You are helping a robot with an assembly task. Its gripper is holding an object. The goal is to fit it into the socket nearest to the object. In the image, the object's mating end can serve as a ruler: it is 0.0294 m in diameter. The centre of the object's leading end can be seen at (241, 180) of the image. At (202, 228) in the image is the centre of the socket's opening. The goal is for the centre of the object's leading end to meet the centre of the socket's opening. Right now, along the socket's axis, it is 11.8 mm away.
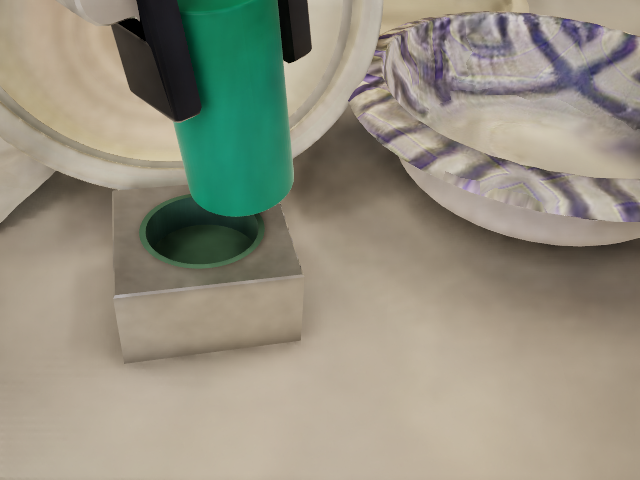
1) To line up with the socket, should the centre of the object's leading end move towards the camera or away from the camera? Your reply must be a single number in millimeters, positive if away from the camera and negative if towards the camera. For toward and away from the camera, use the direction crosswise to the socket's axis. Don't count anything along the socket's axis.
-5.8

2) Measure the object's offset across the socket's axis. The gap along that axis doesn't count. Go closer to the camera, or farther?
Closer.

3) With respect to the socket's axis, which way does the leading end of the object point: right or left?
Right

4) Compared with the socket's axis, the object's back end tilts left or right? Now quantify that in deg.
6.6 degrees left

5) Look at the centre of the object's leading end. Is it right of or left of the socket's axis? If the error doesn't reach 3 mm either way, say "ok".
Right

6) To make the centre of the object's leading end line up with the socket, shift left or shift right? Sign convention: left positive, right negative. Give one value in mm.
11.4

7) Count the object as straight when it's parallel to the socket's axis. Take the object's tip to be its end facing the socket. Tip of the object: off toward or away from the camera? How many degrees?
Away, 7.5°

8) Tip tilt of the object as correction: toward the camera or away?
As correction, the tip should be tilted 7.5° toward the camera.
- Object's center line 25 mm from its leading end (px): (229, 107)
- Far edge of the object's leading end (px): (238, 147)
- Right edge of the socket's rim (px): (258, 226)
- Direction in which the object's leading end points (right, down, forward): [0.04, 0.69, 0.73]
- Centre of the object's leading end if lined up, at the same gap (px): (200, 193)
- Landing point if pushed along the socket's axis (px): (242, 214)
